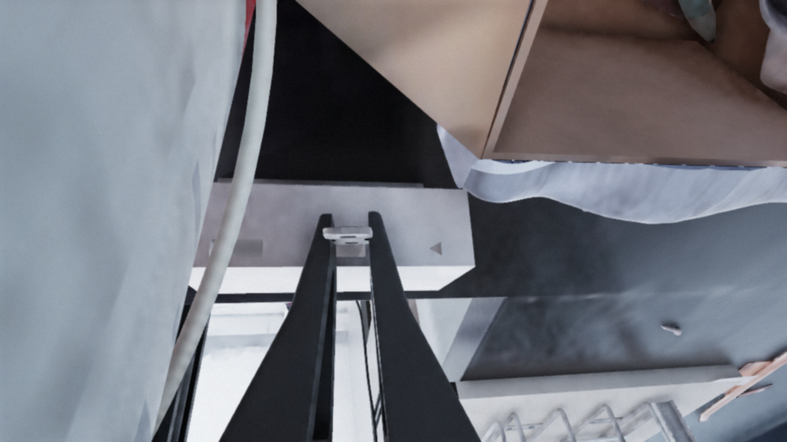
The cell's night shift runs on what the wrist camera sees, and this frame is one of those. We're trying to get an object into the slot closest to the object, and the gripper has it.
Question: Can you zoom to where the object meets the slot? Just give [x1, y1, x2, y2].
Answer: [260, 130, 400, 270]
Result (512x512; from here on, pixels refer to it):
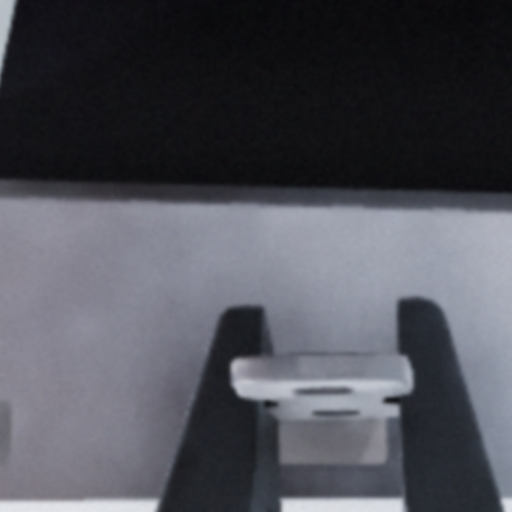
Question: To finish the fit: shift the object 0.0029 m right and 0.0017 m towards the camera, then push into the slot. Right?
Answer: Not yet. That move goes the wrong way. Tilt the object's rear end 3° right and 14° away from the camera, pivoting on its leading end. Move the object 0.0029 m left and 0.0017 m towards the camera. Then slide it straight in.
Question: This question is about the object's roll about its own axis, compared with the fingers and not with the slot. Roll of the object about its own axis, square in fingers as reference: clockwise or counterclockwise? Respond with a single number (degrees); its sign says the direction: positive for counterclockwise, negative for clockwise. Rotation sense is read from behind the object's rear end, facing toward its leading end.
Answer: 0
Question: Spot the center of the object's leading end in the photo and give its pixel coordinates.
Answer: [339, 408]
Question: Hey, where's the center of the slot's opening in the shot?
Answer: [297, 432]
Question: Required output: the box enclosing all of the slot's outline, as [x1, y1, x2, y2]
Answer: [206, 401, 387, 463]
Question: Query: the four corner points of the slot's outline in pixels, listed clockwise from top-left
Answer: [207, 401], [385, 402], [387, 463], [206, 463]
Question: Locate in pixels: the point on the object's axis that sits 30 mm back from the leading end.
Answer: [324, 379]
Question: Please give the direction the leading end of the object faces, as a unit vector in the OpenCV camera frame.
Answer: [-0.06, 0.11, 0.99]
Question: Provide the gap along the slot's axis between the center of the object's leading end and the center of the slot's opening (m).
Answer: 0.0047 m
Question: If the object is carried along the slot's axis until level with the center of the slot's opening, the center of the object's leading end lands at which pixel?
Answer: [334, 423]
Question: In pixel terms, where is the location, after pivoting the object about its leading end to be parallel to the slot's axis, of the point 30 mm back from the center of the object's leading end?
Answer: [377, 289]
